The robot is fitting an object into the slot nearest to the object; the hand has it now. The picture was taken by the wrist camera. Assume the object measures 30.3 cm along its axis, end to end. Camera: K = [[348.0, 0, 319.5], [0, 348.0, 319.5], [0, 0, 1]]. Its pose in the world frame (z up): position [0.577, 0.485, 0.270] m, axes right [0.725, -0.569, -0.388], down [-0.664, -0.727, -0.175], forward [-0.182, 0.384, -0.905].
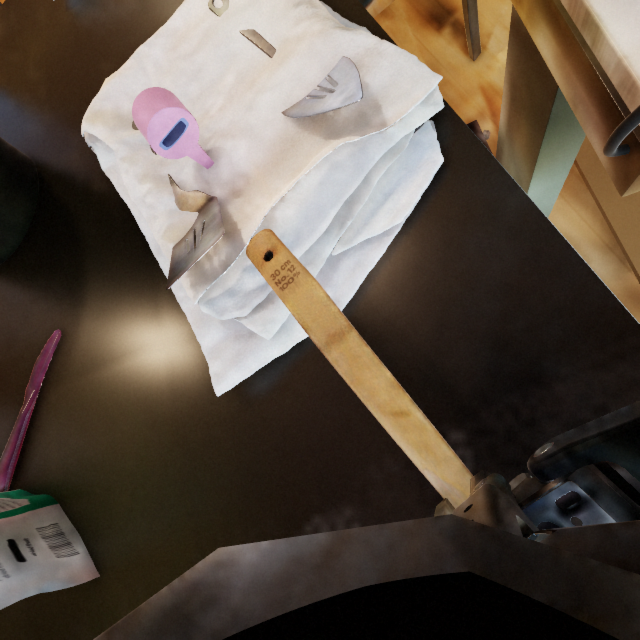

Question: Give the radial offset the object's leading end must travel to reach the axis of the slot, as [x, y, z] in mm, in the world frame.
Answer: [0.1, 0.0, 0.4]

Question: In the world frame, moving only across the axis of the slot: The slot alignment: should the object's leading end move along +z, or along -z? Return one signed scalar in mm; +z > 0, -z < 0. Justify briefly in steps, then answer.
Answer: Move right ≈ 0.0 mm, along [0.98, 0.00, -0.20]
Move to the far side ≈ -0.4 mm, along [-0.20, 0.00, -0.98]
z: 0.0 × -0.2 + -0.4 × -0.98 = 0.4 mm
Answer: 0.4

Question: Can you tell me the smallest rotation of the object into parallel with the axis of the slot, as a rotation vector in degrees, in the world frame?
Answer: [8, 0, -3]

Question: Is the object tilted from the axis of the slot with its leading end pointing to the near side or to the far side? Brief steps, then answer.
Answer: Leading end at (256, 239)
50 mm back along its center line: (297, 289)
If it were straight, that would be at (300, 295)
The difference has a component of 5.8 px to the near side
At about 0.85 px/mm, that's 5.8 / 0.85 = 6.8 mm
Its back end leans asin(6.8 / 50) = 8° that way, so its leading end points to the far side
Answer: far side
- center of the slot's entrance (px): (174, 134)
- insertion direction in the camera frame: [-0.57, -0.73, 0.38]
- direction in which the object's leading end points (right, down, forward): [-0.55, -0.67, 0.51]
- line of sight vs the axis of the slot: 33 deg
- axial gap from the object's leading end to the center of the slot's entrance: 124.6 mm
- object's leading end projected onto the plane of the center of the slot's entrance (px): (175, 135)
